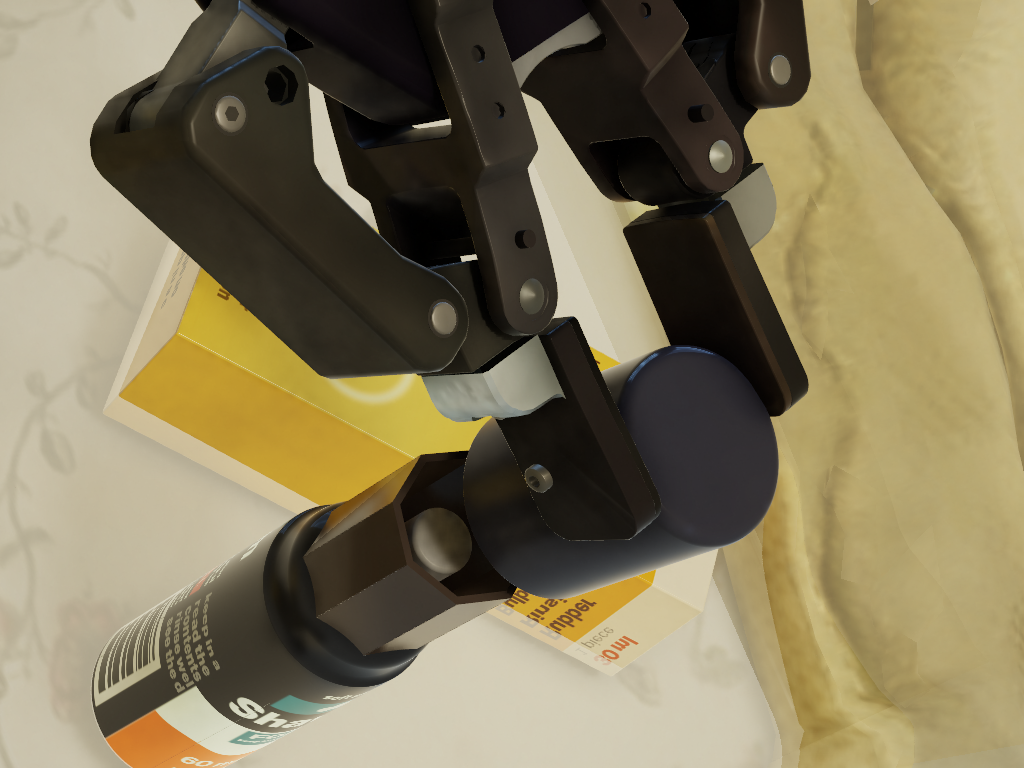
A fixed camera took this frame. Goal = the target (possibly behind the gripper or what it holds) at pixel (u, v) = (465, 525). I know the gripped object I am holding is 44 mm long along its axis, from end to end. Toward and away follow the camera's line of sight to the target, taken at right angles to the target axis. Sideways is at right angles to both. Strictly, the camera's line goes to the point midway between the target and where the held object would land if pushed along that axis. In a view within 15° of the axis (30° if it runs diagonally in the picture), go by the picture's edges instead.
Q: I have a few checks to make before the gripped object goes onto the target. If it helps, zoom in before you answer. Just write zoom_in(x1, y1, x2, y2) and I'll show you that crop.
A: zoom_in(300, 260, 750, 710)
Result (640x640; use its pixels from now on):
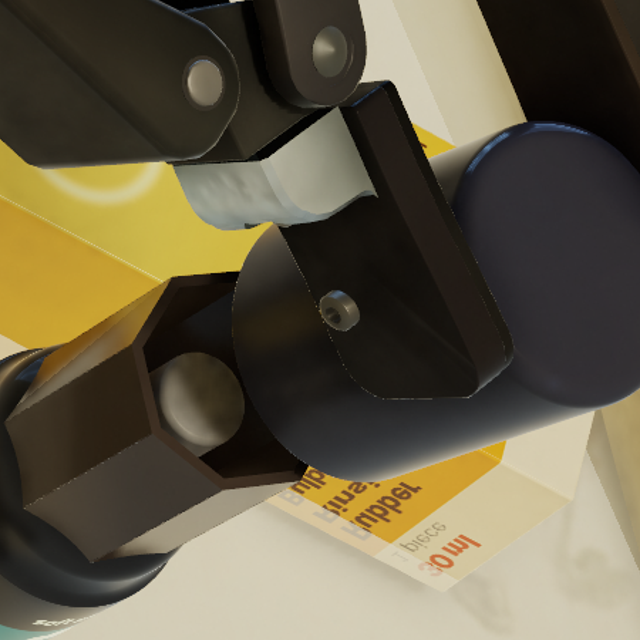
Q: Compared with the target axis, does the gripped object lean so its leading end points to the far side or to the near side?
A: near side
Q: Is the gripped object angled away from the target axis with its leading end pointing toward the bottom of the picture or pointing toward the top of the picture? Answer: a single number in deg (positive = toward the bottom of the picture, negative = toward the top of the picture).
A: -6.2
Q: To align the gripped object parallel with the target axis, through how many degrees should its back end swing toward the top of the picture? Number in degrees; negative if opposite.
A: 6.2
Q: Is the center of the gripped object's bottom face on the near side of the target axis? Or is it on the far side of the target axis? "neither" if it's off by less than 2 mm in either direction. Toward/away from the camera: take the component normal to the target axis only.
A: far side
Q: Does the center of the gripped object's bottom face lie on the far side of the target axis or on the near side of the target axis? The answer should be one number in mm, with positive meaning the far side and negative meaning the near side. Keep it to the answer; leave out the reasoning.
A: 13.2
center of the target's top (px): x=236, y=378
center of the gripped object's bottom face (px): x=346, y=343
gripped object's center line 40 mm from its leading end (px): x=555, y=267
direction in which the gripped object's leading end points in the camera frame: [-0.59, 0.24, 0.77]
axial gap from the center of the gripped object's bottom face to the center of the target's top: 5.1 mm
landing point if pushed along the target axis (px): x=325, y=355
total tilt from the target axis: 6.9 degrees
